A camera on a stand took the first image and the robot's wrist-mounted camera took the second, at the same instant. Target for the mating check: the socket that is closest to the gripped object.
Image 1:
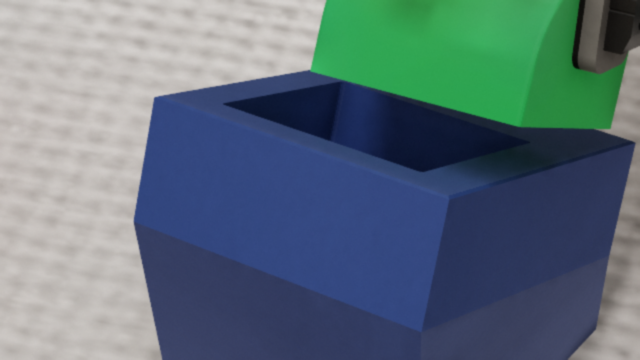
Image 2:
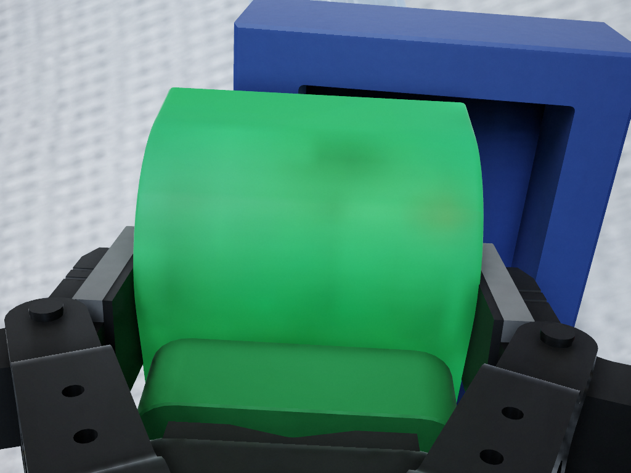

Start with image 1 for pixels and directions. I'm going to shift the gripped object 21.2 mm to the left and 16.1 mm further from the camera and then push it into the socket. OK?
Not yet. Swing the gripped object's tail end 8° nearer to the camera, pivoting on its leading end. Then make that move, and slide it straight in.
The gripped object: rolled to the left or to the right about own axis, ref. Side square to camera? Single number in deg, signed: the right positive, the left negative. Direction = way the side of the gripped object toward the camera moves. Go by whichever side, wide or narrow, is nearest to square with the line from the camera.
-25
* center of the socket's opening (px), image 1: [379, 123]
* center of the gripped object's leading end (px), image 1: [463, 100]
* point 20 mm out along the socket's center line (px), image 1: [393, 54]
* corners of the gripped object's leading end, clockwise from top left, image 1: [308, 70], [415, 78], [611, 129], [519, 127]
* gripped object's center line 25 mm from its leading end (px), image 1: [484, 9]
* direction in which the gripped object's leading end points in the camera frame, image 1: [-0.21, 0.97, 0.13]
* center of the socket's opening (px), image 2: [419, 219]
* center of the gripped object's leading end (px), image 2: [311, 218]
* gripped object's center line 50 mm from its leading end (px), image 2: [300, 376]
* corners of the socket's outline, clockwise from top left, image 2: [298, 84], [576, 106], [522, 335], [287, 314]
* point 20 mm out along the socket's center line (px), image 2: [423, 257]
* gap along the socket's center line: 14.7 mm
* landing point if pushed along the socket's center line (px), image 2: [316, 193]
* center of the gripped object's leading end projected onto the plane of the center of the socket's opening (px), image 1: [452, 152]
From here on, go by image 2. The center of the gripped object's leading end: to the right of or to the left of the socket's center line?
left
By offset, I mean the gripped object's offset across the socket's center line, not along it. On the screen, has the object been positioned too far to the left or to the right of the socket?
It has been positioned too far to the left.
